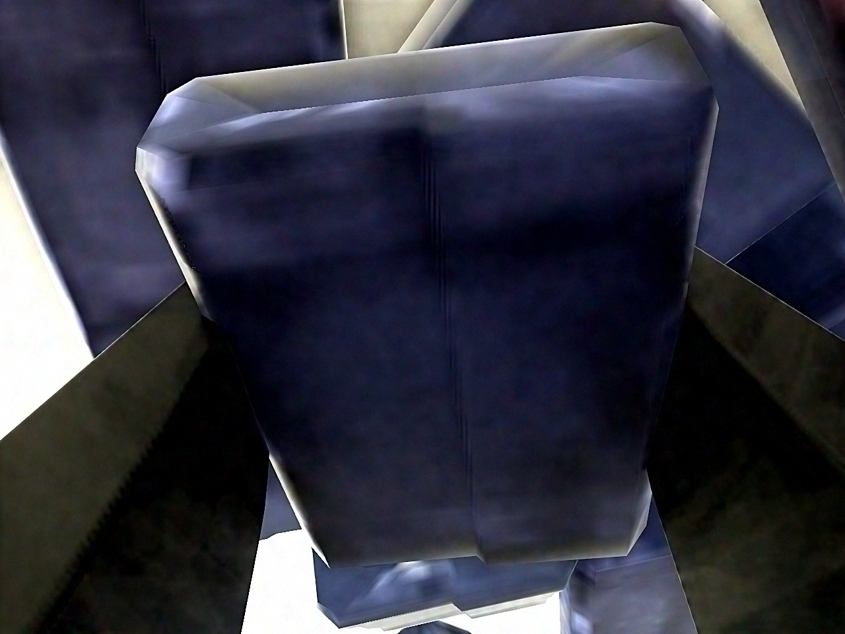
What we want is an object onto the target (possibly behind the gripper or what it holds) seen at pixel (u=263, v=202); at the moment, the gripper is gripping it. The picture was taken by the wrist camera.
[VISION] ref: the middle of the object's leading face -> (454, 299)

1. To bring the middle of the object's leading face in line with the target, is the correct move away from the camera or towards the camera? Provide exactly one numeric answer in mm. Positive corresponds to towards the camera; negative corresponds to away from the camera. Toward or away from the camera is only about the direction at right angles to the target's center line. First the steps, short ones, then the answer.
Leading end at (454, 299), target at (263, 202)
Gap along the axis ≈ 13.5 mm
Pushed straight on, it lands at (435, 221)
Its miss has a component of 27.3 px away from the camera
Scale that way ≈ 8.61 px/mm
Offset = 27.3 / 8.61 = 3.2 mm
Answer: 3.2

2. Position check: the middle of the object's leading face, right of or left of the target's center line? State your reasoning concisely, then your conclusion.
Leading end at (454, 299), target at (263, 202)
Gap along the axis ≈ 13.5 mm
Pushed straight on, it lands at (435, 221)
Its miss has a component of 170.7 px right
Scale that way ≈ 9.87 px/mm
Offset = 170.7 / 9.87 = 17.3 mm
Answer: Right

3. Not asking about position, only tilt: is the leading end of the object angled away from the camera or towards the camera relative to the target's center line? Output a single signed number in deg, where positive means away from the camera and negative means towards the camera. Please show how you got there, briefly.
If it were straight, the object would be seen about 38° from end-on
It's seen about 42° from end-on
Its tail end leans 42 - 38 = 4° away from the camera, so its leading end points towards the camera
Answer: -4

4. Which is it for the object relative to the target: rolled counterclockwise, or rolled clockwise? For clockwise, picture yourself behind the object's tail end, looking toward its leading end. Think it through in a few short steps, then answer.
Across its leading end, its midline runs from (272, 316) to (644, 282)
Matched to the target, that would run from (268, 301) to (641, 297)
So it's rolled about 6° counterclockwise
Answer: Counterclockwise

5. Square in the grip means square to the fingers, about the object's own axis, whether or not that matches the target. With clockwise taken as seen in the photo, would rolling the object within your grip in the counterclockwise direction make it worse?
Yes

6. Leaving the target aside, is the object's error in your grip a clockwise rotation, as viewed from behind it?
No

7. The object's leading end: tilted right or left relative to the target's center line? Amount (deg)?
6° right

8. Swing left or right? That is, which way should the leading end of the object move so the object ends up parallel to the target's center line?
Left

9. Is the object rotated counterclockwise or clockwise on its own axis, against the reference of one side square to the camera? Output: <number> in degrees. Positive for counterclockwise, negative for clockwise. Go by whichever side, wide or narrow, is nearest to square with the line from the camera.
4
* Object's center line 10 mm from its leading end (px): (458, 384)
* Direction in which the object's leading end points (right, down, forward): [0.00, -0.69, 0.73]
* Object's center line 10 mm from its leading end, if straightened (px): (472, 376)
